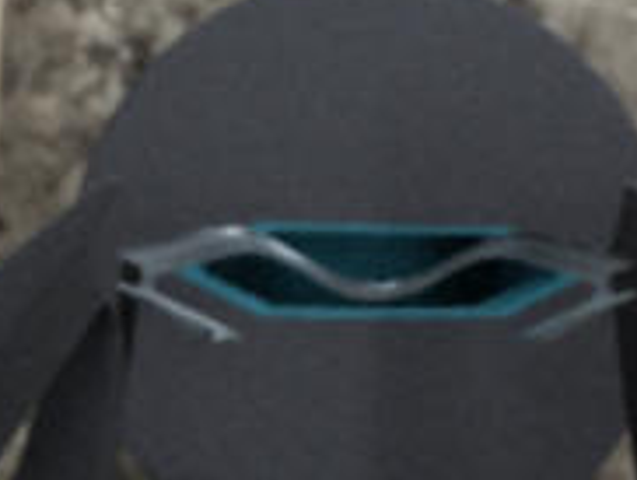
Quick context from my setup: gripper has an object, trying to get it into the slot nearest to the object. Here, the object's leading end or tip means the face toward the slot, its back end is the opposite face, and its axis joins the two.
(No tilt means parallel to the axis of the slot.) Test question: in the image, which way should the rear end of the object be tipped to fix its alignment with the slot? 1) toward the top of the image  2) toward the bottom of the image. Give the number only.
2
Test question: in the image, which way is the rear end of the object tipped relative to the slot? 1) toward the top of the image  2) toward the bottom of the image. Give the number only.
1
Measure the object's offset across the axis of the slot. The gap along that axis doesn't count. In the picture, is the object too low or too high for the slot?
It's too low in the picture.
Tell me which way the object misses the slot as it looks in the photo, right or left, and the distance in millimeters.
Left, 7.9 millimeters
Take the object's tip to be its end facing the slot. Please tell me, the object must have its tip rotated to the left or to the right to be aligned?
To the left.
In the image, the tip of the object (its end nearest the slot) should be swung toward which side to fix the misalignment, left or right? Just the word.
left
